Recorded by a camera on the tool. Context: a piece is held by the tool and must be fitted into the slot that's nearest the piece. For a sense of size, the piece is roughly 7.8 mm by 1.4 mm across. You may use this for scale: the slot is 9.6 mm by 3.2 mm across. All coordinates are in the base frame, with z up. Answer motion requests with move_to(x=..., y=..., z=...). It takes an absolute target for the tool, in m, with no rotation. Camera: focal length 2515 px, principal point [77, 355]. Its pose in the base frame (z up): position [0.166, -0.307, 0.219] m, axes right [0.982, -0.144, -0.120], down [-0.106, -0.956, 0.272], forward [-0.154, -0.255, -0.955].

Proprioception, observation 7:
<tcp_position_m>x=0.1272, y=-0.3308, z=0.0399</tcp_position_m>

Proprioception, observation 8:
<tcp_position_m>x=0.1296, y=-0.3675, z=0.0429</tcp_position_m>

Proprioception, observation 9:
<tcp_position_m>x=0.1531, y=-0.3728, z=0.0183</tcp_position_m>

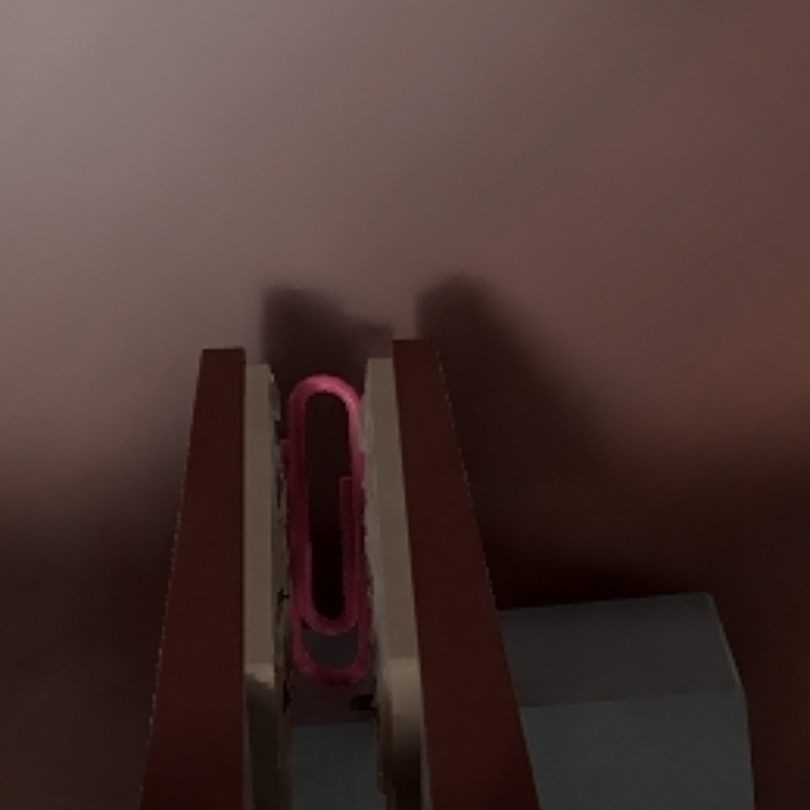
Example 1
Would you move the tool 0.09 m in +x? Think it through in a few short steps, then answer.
Now at x=0.1531, y=-0.3728, z=0.0183
Move by x=0.0900, y=0.0000, z=0.0000
x: 0.1531 + 0.0900 = 0.2431
y: -0.3728 + 0.0000 = -0.3728
z: 0.0183 + 0.0000 = 0.0183
Answer: move_to(x=0.2431, y=-0.3728, z=0.0183)
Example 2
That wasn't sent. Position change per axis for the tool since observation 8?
x=0.0235, y=-0.0053, z=-0.0246
